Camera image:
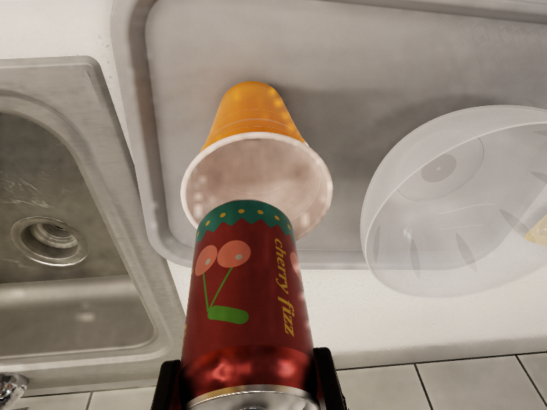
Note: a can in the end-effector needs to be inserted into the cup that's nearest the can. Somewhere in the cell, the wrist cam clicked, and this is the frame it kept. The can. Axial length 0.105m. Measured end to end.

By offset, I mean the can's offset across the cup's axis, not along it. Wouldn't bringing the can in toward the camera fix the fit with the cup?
Yes

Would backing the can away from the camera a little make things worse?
Yes

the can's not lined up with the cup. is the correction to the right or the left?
to the right
